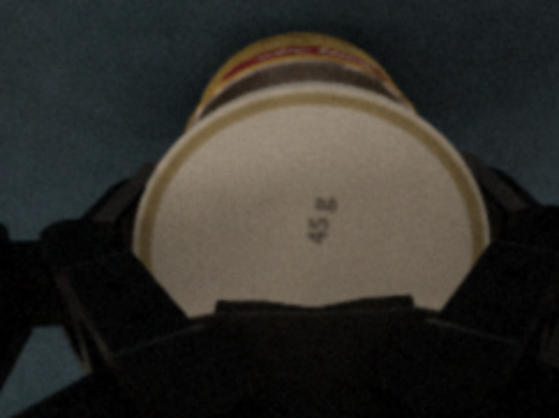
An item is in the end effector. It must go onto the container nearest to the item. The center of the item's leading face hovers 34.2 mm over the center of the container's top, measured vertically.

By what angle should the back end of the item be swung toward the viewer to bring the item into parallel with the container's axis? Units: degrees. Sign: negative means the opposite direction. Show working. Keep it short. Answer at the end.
If it were straight, the item would be seen about 33° from end-on
It's seen about 21° from end-on
Its back end leans 33 - 21 = 12° toward the viewer, so its leading end points away from the viewer
Answer: -12
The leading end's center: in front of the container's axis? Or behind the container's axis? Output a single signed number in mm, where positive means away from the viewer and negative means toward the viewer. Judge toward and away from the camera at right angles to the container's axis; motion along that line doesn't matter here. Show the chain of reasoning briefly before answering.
Leading end at [311, 251], container at [305, 184]
Gap along the axis ≈ 34.2 mm
Pushed straight on, it lands at [305, 185]
Its miss has a component of 1.0 px away from the viewer
Scale that way ≈ 3.26 px/mm
Offset = 1.0 / 3.26 = 0.3 mm
Answer: +0.3
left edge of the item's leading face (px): [144, 259]
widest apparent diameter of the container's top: 261 px
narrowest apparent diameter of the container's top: 231 px
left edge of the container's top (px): [175, 193]
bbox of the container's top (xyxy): [174, 56, 434, 288]
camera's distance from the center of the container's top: 15.9 cm
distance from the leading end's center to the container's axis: 0.3 mm
